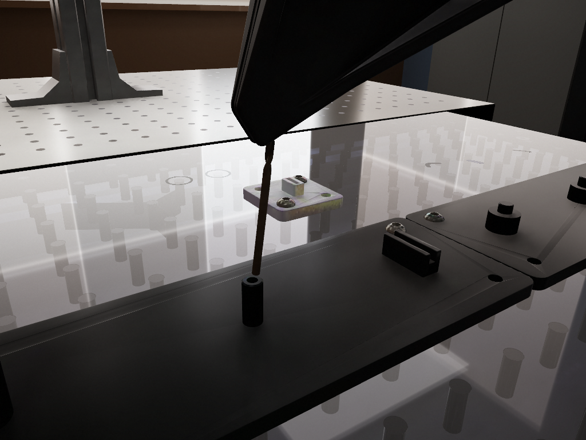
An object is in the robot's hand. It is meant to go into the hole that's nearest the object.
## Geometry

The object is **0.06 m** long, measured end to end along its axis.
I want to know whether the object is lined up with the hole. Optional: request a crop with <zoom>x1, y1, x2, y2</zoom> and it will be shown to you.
<zoom>190, 170, 340, 320</zoom>
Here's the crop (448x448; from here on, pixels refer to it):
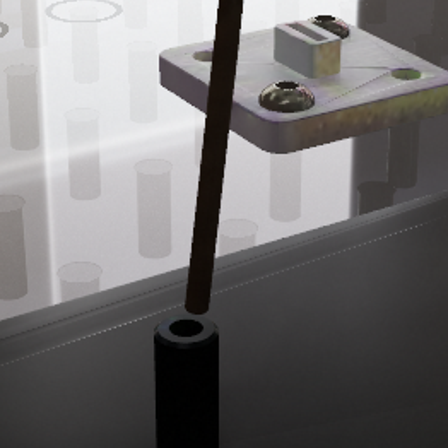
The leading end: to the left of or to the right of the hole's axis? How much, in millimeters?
Right, 1.0 mm
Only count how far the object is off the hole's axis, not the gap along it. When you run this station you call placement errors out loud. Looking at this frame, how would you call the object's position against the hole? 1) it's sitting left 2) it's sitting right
2
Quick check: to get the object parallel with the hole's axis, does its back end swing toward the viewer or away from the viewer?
Toward
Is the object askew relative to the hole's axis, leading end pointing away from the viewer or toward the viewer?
Toward
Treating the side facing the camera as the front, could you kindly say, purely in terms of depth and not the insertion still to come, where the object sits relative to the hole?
In front of it
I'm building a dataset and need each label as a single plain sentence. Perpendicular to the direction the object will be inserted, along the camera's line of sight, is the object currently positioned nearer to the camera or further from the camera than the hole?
It is positioned nearer to the camera.
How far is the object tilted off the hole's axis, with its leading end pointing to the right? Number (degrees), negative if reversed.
-6
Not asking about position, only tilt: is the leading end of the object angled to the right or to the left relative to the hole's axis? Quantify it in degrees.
Left, 6°
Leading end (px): (196, 310)
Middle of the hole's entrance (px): (186, 328)
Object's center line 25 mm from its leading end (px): (225, 55)
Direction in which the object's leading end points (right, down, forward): [-0.13, 0.95, 0.28]
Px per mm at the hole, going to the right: 10.1
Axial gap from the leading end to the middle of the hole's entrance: 4.9 mm
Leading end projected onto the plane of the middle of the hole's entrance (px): (196, 354)
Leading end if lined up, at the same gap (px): (185, 285)
